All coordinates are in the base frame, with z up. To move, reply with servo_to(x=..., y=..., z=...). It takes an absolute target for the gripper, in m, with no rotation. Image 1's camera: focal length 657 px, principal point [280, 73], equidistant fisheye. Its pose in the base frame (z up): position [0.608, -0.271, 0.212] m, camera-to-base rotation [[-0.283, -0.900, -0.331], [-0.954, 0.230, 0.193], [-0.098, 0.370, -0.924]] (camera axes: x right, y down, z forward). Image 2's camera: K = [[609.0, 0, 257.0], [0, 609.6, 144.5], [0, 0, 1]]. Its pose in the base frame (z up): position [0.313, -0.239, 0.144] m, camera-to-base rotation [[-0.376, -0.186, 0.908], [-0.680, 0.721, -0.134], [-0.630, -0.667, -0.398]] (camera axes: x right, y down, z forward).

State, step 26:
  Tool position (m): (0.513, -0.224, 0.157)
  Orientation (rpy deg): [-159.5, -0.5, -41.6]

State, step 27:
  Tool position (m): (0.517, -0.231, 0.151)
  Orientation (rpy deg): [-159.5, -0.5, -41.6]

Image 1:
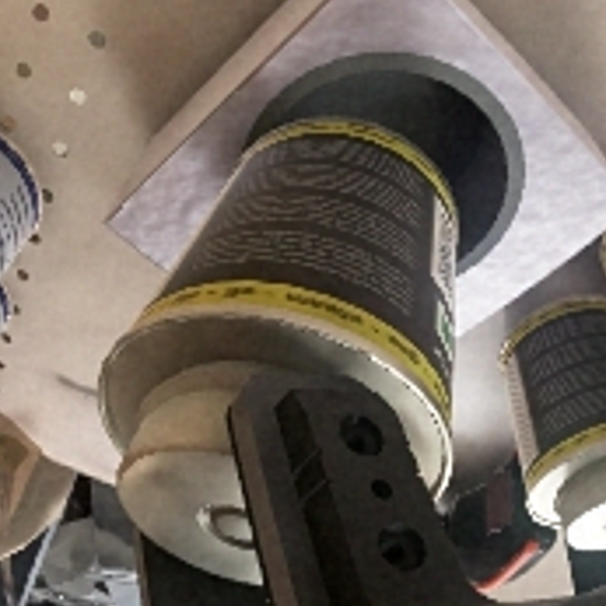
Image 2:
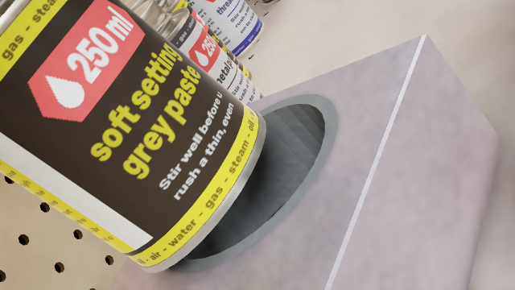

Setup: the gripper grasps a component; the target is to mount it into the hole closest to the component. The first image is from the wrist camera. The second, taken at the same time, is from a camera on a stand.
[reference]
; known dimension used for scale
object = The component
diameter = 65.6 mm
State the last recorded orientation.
[-159.5, -0.5, -41.6]

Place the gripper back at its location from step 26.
servo_to(x=0.513, y=-0.224, z=0.157)

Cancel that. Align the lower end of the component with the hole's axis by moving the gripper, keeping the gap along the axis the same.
servo_to(x=0.520, y=-0.245, z=0.151)
